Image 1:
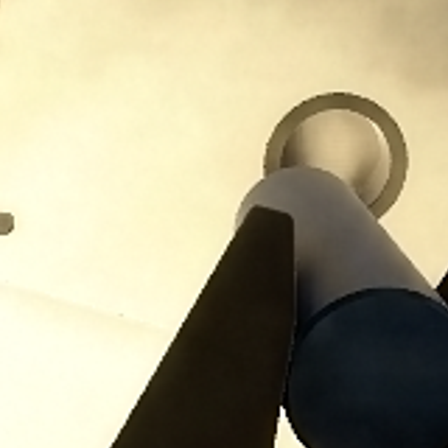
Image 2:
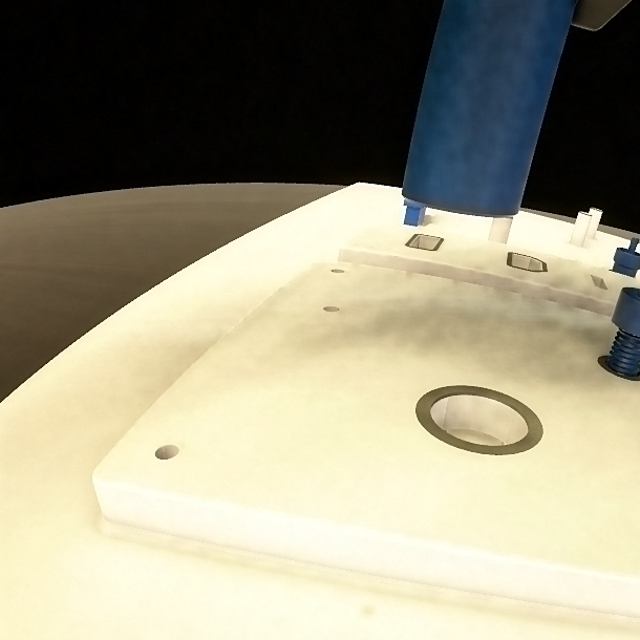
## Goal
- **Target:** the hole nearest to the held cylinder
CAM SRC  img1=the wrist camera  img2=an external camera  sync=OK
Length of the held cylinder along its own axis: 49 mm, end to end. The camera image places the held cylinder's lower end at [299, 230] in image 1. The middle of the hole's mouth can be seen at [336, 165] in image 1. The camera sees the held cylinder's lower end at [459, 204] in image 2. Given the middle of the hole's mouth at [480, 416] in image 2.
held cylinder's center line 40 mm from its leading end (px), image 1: [360, 345]
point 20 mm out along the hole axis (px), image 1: [362, 195]
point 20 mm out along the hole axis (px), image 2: [507, 308]
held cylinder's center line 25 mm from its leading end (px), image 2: [501, 33]
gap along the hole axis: 35 mm
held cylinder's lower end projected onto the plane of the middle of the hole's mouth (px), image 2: [418, 417]
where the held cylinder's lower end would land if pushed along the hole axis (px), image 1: [264, 169]
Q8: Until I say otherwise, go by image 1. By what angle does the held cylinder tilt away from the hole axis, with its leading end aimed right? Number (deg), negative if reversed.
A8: 1
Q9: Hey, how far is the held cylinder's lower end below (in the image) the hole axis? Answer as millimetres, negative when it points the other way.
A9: 1
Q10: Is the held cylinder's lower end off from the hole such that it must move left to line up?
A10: no
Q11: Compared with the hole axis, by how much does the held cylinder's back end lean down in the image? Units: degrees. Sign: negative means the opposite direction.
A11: 0
